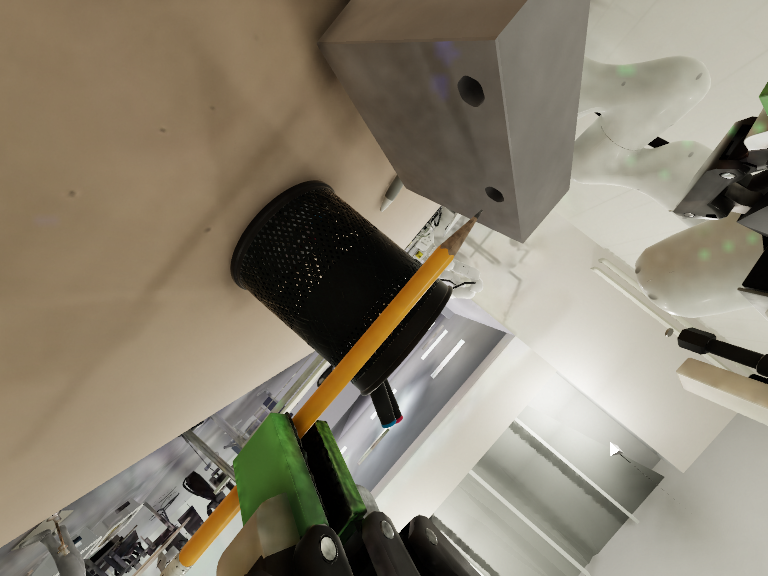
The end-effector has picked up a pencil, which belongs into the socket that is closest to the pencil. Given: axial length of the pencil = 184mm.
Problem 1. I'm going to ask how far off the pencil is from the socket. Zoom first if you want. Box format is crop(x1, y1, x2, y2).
crop(410, 160, 510, 260)
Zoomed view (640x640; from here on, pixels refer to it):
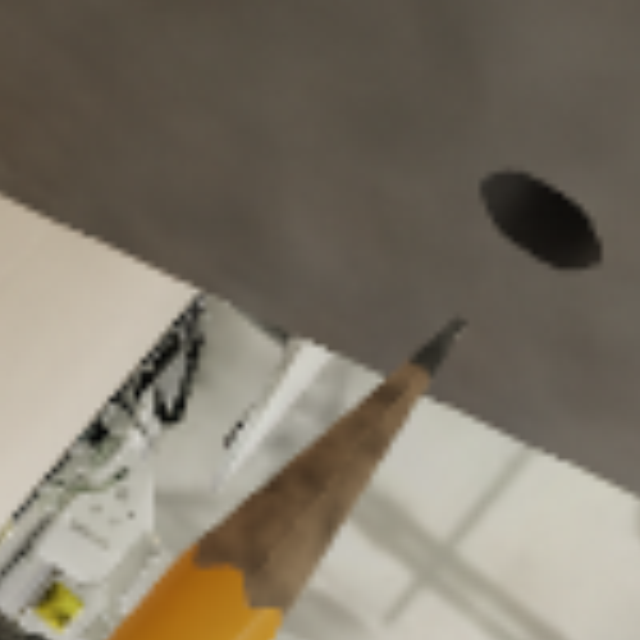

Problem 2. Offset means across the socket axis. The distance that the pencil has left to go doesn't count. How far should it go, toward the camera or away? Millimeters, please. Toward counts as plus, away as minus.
+3 mm

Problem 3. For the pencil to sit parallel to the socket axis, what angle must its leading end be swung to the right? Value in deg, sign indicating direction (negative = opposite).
0

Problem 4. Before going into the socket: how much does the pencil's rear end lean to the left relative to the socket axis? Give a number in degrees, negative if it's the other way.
0

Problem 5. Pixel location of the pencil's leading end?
(461, 320)

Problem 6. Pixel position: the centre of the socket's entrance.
(540, 221)

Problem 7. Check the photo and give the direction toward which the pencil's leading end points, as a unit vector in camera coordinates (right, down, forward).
[0.65, -0.76, -0.02]

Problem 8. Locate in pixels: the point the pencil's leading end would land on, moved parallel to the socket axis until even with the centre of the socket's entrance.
(527, 241)

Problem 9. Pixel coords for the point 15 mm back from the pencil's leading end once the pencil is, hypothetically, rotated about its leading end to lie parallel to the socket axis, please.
(288, 526)
